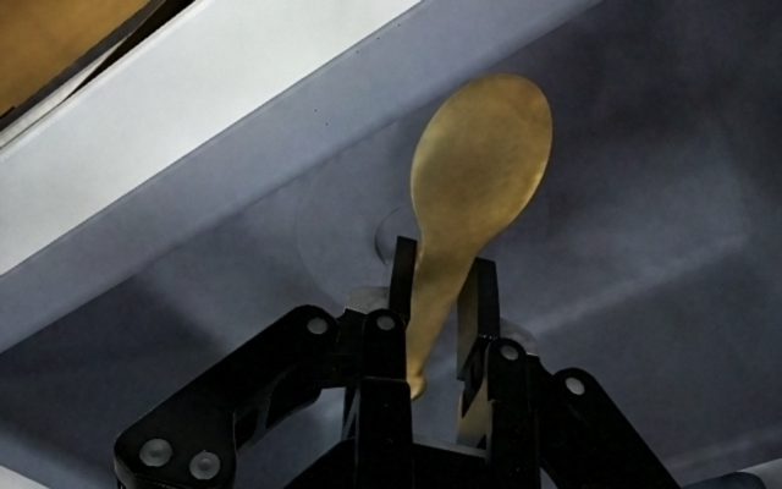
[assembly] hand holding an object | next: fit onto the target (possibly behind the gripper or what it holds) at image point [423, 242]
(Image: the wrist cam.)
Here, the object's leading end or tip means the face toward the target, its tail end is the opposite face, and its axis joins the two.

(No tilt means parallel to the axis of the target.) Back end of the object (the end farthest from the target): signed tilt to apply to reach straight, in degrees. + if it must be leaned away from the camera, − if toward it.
-7°
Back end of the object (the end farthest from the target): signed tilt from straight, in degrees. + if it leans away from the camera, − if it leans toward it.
7°
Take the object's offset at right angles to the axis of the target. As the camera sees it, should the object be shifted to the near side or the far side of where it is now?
the near side
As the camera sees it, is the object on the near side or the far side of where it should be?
the far side
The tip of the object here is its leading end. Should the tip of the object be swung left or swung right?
It should be swung right.
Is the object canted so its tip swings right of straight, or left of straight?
Left
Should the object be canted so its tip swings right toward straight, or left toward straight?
Right
